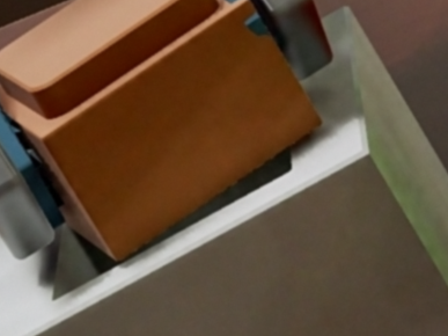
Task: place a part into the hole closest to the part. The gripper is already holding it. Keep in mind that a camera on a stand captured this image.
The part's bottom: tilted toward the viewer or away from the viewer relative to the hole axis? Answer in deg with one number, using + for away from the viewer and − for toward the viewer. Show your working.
Bottom at (184, 170)
20 mm back along its center line: (107, 44)
If it were straight, that would be at (106, 42)
The difference has a component of 2.1 px toward the viewer
At about 1.61 px/mm, that's 2.1 / 1.61 = 1.3 mm
Its upper end leans asin(1.3 / 20) = 4° that way, so its bottom points away from the viewer
So: 4
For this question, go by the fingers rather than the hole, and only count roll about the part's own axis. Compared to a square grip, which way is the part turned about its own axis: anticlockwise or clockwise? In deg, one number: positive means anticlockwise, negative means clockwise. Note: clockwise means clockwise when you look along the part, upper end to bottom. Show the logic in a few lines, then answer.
Across its bottom, its midline runs from (84, 238) to (283, 102)
Square in the fingers, that would run from (81, 235) to (287, 105)
So it's rolled about 5° anticlockwise
So: 5
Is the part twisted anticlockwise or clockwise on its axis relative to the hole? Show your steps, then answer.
Across its bottom, its midline runs from (84, 238) to (283, 102)
Matched to the hole, that would run from (79, 227) to (291, 112)
So it's rolled about 19° anticlockwise
So: anticlockwise
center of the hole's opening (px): (172, 195)
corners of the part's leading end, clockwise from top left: (52, 215), (245, 84), (324, 123), (118, 263)
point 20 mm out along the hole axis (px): (94, 67)
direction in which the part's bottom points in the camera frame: [0.52, 0.82, 0.26]
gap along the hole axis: 2.1 mm
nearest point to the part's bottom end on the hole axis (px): (164, 182)
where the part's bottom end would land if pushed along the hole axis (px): (192, 183)
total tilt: 4°
